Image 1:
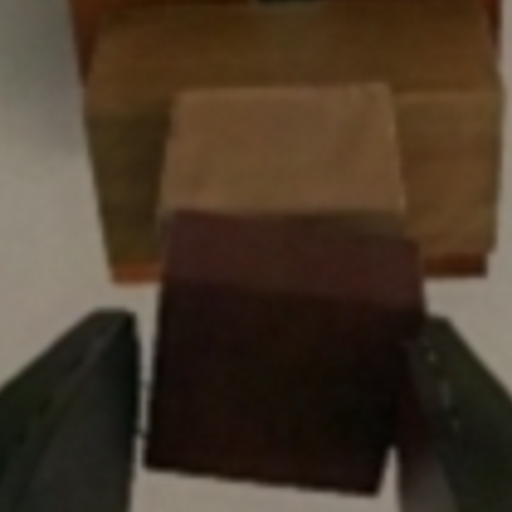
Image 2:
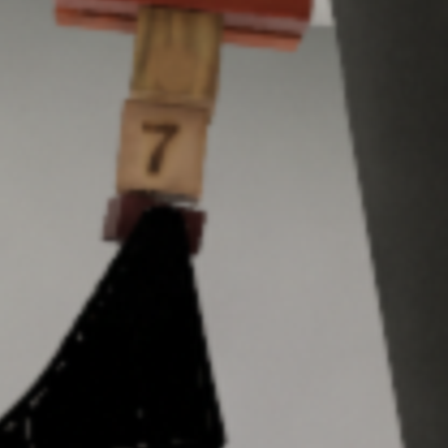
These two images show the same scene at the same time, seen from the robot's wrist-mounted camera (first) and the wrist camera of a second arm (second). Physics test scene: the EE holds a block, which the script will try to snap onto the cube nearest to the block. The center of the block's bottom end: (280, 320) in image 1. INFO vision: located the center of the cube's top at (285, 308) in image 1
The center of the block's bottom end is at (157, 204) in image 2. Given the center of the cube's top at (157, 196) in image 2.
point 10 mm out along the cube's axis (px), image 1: (284, 363)
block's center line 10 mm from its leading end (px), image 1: (278, 371)
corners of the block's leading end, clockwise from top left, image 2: (108, 197), (123, 192), (207, 211), (189, 215)
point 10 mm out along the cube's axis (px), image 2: (154, 227)
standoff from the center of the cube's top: 2.4 mm
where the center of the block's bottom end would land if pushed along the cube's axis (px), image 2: (157, 197)
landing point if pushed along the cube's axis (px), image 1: (280, 308)
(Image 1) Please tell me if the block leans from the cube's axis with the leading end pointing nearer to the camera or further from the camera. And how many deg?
further, 5°
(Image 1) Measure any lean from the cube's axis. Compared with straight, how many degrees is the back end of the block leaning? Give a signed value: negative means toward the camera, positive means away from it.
-5°
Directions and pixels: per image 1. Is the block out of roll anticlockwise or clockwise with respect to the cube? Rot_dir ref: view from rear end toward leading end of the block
clockwise
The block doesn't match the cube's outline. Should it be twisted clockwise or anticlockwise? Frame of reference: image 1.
anticlockwise
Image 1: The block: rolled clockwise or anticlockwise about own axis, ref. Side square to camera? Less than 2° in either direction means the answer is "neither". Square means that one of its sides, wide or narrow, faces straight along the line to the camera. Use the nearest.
clockwise
